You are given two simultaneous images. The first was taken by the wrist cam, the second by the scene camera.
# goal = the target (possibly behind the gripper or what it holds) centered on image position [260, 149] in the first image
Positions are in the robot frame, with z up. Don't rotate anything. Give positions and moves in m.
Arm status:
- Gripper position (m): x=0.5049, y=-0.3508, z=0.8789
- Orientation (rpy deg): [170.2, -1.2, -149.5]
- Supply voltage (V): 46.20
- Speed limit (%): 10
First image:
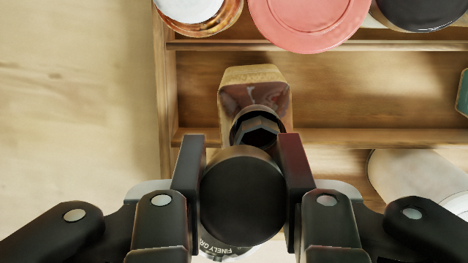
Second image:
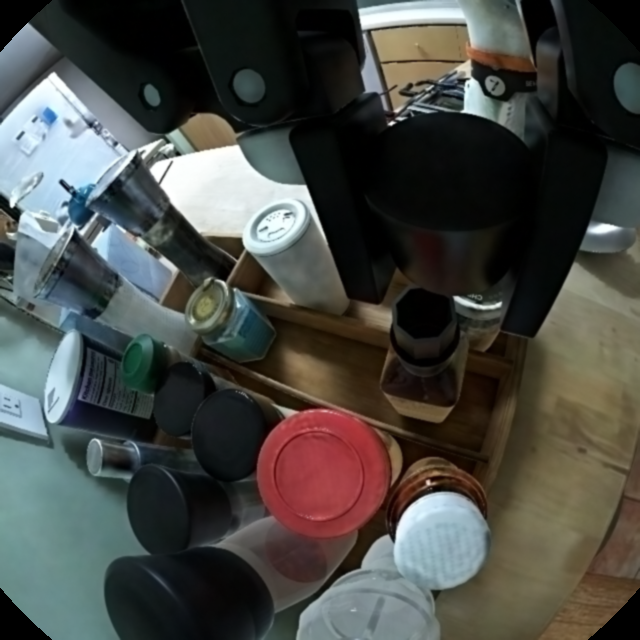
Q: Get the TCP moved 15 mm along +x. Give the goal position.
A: x=0.5199, y=-0.3508, z=0.8789
